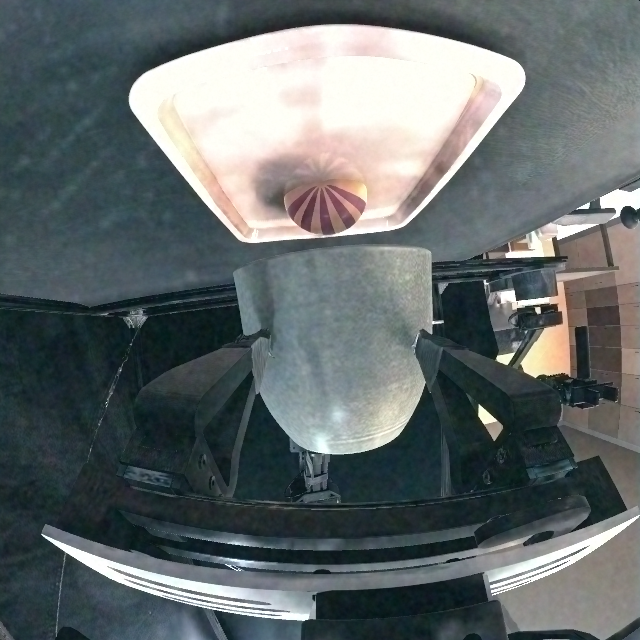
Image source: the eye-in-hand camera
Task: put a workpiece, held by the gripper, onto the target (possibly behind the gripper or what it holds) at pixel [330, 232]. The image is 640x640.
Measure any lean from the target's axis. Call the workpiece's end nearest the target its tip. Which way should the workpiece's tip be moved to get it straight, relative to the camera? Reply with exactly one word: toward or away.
away

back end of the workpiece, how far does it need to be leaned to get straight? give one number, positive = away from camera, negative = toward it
-5°
